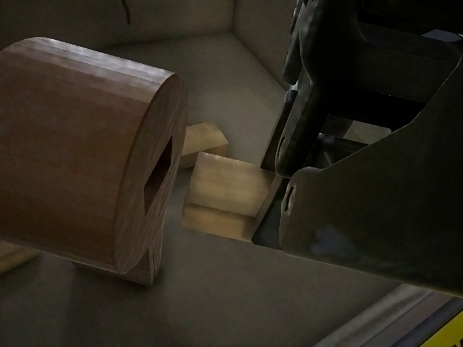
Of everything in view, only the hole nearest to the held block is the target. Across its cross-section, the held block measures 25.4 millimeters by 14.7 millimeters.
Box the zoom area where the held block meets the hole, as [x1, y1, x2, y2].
[120, 70, 300, 250]
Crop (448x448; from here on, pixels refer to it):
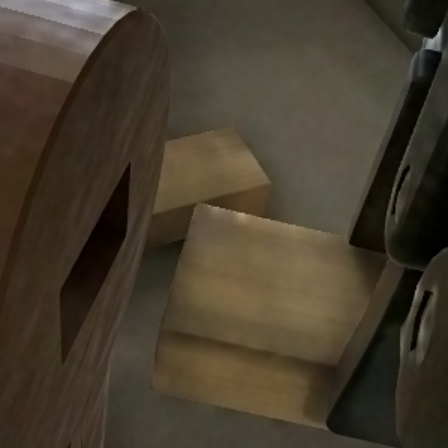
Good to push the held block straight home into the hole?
Not yet. Tilt the held block's rear end 3° down in the image and 3° closer to the camera, pivoting on its leading end. Shift the held block 1.7 mm up in the image and 2.7 mm closer to the camera. Then guide it straight in.
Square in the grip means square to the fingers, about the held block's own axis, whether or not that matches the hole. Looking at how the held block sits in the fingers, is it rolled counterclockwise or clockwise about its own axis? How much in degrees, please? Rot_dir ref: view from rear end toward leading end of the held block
Clockwise, 5°
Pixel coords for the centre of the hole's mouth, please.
(97, 259)
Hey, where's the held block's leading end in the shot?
(173, 293)
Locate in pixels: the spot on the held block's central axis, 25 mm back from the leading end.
(339, 330)
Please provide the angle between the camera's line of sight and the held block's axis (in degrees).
86°
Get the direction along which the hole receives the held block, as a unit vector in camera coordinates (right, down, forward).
[-0.96, -0.27, 0.00]
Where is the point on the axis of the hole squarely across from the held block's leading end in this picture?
(174, 281)
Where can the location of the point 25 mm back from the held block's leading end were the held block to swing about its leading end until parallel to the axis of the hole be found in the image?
(338, 338)
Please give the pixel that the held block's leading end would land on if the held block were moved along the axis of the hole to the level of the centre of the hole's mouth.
(98, 272)
